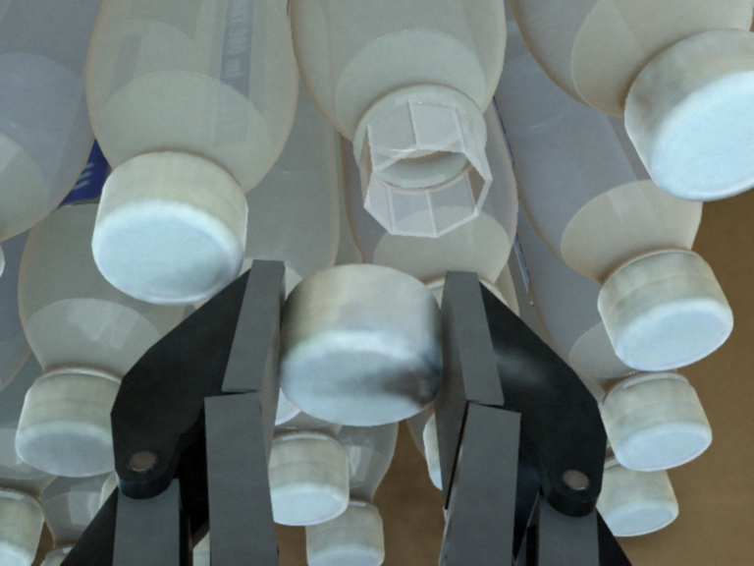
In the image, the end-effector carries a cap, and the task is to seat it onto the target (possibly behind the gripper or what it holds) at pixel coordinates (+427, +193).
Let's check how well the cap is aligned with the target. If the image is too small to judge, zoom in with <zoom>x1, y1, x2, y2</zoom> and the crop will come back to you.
<zoom>180, 30, 590, 440</zoom>
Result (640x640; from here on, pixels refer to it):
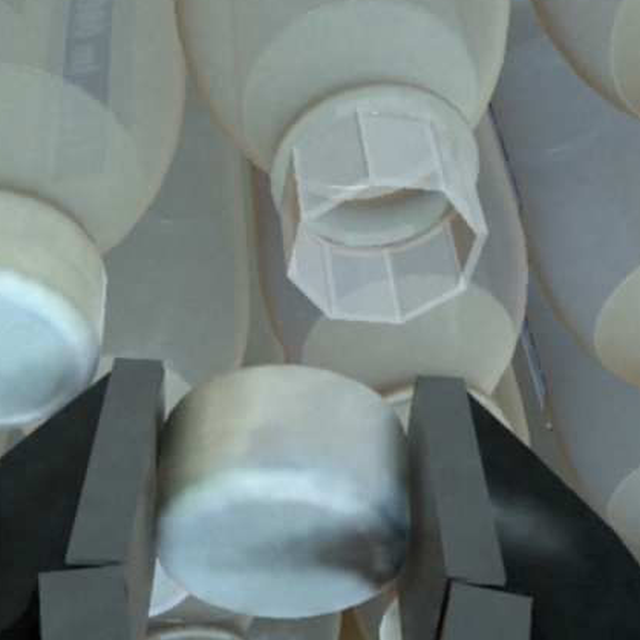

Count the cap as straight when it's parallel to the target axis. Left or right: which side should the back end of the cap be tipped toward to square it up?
Right

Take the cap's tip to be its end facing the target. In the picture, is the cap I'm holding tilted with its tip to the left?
No

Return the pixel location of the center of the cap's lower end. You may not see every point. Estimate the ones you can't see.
[284, 443]

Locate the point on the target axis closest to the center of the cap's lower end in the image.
[405, 352]

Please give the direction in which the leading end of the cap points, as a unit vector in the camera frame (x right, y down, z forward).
[0.01, -0.76, 0.65]

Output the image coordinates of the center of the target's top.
[387, 254]

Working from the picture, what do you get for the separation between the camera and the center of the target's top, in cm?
15.2 cm

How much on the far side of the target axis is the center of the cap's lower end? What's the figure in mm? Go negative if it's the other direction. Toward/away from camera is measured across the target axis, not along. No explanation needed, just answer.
14.6

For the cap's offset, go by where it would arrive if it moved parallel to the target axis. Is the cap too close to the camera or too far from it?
Too far

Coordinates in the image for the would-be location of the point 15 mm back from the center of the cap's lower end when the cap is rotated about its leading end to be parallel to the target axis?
[292, 538]

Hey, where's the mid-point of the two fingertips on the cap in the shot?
[283, 452]

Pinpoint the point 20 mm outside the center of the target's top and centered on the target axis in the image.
[408, 365]

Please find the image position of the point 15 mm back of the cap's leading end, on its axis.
[281, 539]

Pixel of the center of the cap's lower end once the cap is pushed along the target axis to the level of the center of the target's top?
[275, 346]
